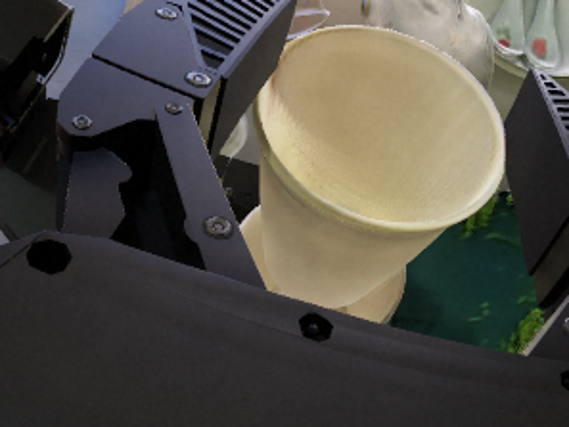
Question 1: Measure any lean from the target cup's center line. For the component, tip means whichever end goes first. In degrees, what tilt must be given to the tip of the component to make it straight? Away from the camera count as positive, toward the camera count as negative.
+5°
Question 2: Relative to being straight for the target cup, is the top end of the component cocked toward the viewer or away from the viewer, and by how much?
Away from the viewer, 5°
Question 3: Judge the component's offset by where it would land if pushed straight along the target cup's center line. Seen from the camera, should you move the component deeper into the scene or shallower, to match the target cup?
Shallower
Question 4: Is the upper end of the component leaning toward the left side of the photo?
No
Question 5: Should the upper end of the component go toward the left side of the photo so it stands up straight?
Yes
